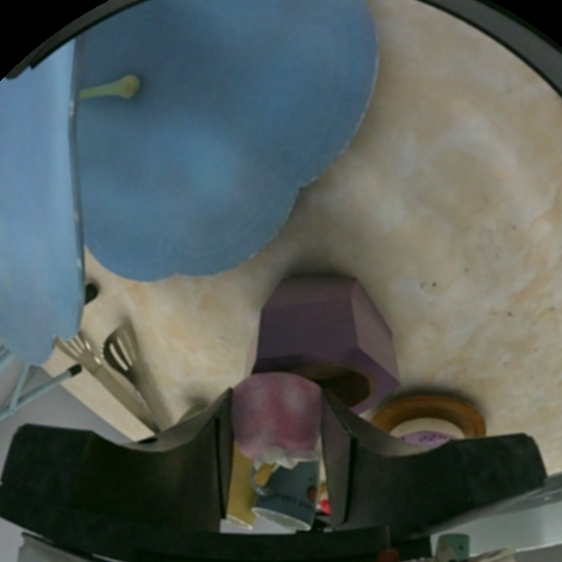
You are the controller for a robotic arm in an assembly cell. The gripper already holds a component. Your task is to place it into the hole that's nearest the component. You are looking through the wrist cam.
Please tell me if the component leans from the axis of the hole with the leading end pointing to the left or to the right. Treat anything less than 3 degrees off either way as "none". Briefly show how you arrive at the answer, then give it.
Leading end at (277, 398)
30 mm back along its center line: (276, 449)
If it were straight, that would be at (275, 450)
The difference has a component of 1.1 px to the right
At about 1.93 px/mm, that's 1.1 / 1.93 = 0.6 mm
Its rear end leans asin(0.6 / 30) = 1° that way, so its leading end points to the left
So: none
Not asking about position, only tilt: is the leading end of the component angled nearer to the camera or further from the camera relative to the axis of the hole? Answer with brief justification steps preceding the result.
Leading end at (277, 398)
30 mm back along its center line: (276, 449)
If it were straight, that would be at (275, 450)
The difference has a component of 1.5 px nearer to the camera
At about 0.5 px/mm, that's 1.5 / 0.5 = 3.0 mm
Its rear end leans asin(3.0 / 30) = 6° that way, so its leading end points further from the camera
So: further
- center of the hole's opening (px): (319, 393)
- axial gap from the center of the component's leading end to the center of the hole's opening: 3.8 mm
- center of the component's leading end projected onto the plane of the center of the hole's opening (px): (277, 392)
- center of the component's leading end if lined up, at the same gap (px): (319, 399)
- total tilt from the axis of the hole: 6 degrees
